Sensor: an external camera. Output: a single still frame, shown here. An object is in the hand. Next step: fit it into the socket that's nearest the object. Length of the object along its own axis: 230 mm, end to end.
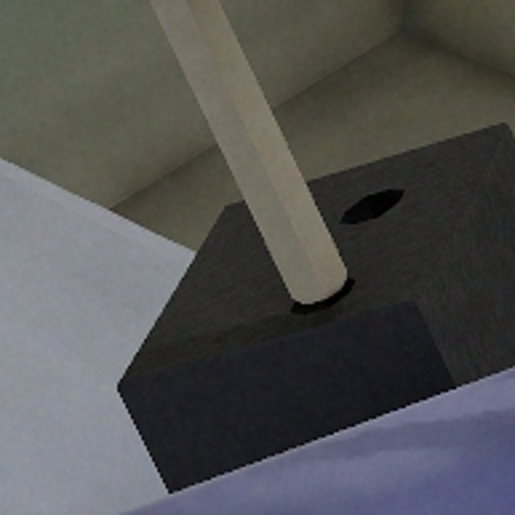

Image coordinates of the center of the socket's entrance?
(322, 296)

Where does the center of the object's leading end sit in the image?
(323, 292)

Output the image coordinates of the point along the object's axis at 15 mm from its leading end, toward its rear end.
(263, 167)

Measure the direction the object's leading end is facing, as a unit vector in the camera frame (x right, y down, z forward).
[0.43, 0.87, 0.26]

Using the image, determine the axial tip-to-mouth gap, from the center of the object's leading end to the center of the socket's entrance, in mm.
2.3

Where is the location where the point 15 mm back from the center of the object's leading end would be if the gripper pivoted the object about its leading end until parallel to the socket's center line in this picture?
(264, 170)

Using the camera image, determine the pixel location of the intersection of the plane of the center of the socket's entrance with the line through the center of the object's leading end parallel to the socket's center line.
(332, 311)

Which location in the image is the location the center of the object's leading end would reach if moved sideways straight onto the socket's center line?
(314, 278)

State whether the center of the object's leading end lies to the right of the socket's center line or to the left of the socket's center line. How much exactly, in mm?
0.2 mm right

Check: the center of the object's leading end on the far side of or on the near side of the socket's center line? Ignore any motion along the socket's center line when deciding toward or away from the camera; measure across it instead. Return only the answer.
near side

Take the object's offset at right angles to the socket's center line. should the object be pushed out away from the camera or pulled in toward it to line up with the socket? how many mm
pushed out away from the camera, 5.2 mm

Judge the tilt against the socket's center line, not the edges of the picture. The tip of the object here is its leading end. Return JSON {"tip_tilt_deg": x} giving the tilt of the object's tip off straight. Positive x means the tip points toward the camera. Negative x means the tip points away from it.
{"tip_tilt_deg": 4.5}

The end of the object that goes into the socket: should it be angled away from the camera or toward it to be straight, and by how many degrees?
Away from the camera, 4.5°

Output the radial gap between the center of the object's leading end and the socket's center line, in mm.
5.2
